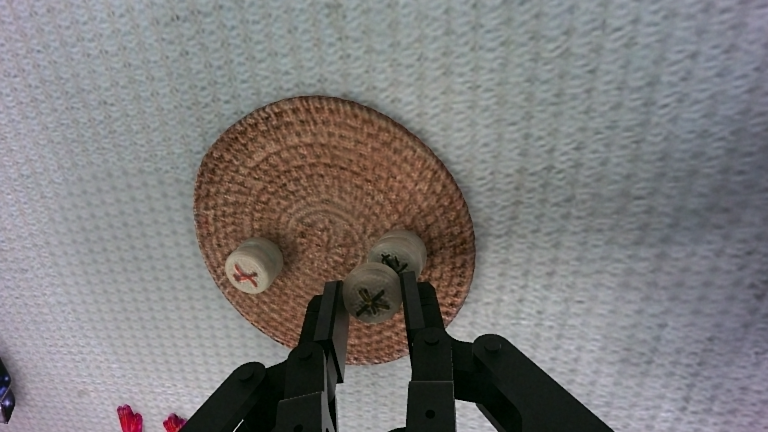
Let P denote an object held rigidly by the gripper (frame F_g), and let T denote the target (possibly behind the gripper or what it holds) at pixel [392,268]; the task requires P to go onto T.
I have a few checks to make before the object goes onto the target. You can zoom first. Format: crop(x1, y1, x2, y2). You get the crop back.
crop(310, 220, 440, 350)
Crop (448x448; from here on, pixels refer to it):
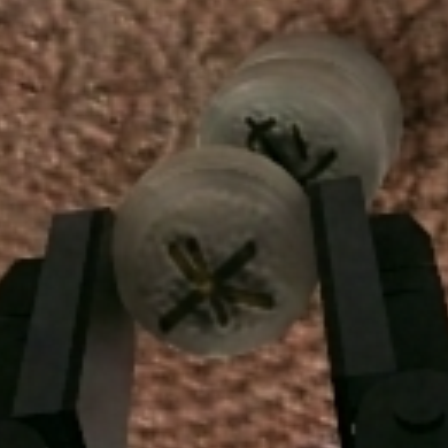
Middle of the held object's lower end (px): (217, 237)
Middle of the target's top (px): (285, 166)
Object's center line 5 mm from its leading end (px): (216, 252)
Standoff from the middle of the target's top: 14.2 mm
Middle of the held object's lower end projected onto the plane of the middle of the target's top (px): (242, 179)
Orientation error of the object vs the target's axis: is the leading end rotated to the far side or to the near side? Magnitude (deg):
15° to the far side
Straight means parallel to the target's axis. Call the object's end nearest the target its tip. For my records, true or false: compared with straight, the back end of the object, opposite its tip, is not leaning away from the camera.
True
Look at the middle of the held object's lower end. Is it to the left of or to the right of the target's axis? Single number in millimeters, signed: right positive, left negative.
-4.7
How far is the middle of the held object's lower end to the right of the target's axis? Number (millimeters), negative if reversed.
-4.7
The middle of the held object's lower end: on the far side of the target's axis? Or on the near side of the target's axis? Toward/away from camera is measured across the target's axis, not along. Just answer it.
Far side
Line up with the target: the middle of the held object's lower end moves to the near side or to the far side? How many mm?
4.6 mm to the near side
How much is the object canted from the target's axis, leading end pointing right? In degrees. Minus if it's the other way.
-7
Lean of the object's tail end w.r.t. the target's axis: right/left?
Right
